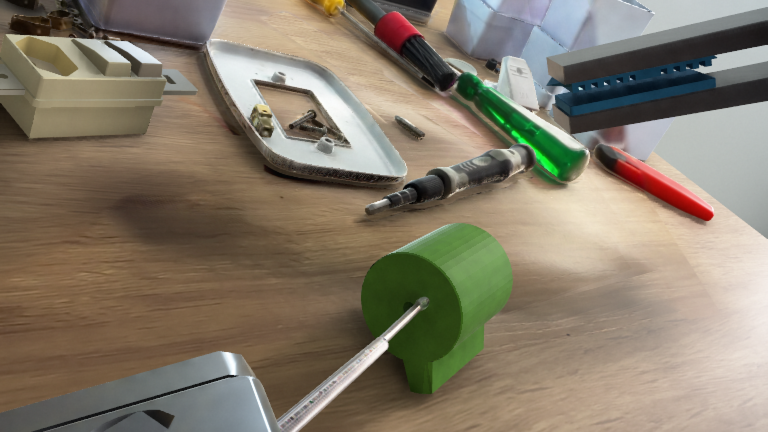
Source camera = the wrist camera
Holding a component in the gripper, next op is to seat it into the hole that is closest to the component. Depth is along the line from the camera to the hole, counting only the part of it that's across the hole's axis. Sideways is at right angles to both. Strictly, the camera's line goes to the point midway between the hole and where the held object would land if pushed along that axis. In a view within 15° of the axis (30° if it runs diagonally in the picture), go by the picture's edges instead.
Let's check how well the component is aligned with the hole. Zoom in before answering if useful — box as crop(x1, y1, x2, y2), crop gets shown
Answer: crop(370, 250, 470, 350)
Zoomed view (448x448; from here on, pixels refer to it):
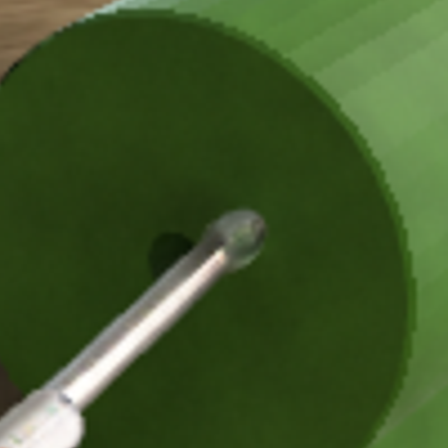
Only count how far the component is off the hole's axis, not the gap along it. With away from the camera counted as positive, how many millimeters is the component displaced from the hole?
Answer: -7.7 mm
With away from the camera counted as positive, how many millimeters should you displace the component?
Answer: 7.7 mm
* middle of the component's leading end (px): [248, 227]
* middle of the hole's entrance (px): [175, 263]
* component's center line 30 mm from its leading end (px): [68, 387]
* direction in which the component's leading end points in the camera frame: [0.46, -0.28, 0.84]
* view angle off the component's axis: 34.0 deg
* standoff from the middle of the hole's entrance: 0.1 mm
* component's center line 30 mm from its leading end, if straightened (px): [46, 359]
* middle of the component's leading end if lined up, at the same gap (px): [175, 264]
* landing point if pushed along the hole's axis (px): [249, 226]
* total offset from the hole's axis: 7.7 mm
